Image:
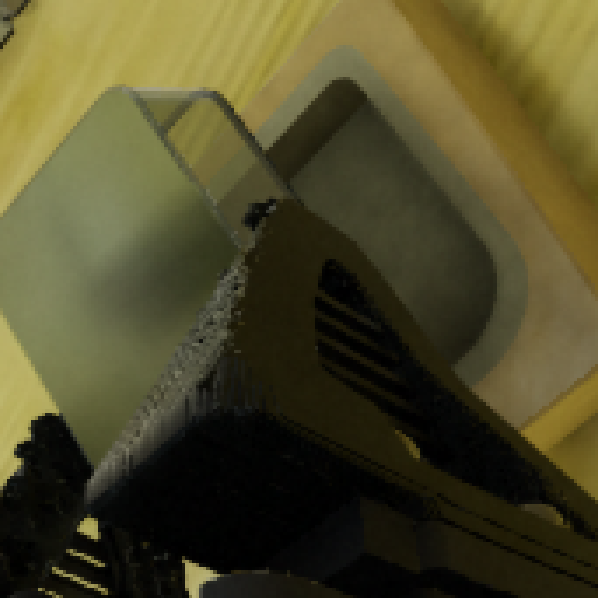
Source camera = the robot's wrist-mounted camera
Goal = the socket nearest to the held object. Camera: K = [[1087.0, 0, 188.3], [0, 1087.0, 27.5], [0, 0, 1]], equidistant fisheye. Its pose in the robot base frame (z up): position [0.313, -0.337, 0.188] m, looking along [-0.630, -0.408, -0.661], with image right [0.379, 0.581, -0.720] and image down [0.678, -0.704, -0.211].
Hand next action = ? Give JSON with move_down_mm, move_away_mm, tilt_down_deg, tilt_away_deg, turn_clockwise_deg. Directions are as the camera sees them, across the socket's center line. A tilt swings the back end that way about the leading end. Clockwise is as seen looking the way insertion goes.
{"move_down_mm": -6.7, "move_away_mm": -3.4, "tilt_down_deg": -10, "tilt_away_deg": 9, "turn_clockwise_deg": 0}

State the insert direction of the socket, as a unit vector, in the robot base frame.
[0.00, 0.00, -1.00]

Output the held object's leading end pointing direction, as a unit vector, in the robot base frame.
[-0.23, -0.01, -0.97]

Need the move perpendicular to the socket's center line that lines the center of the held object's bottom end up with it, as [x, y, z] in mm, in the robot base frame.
[-3.0, 6.9, 0.0]

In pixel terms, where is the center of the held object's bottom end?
[217, 296]

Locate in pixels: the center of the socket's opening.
[335, 267]

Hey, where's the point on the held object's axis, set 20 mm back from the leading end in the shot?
[143, 314]

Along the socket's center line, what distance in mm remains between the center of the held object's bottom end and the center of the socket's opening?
27 mm

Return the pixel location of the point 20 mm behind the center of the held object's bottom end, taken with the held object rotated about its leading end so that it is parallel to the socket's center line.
[129, 291]

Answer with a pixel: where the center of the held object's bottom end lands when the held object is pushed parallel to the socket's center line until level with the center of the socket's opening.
[319, 301]
